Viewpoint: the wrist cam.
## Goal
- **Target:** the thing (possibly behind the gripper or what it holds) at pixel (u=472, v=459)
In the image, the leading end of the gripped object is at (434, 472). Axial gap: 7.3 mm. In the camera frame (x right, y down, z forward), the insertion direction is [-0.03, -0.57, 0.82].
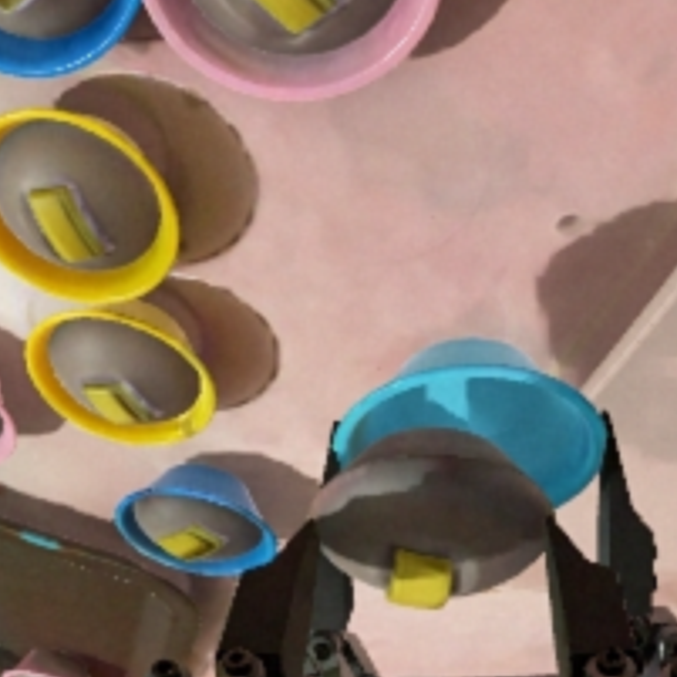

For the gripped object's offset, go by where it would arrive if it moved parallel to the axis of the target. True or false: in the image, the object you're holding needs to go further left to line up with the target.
False
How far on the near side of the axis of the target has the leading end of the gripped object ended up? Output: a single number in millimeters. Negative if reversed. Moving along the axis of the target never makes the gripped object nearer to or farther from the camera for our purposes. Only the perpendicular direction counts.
4.8
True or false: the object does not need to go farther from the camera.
False
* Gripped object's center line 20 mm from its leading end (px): (433, 534)
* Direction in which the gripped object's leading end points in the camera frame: [-0.01, -0.55, 0.83]
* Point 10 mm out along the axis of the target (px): (473, 489)
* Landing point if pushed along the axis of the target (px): (434, 450)
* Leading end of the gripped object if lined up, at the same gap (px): (473, 481)
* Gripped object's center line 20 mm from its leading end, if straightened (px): (434, 535)
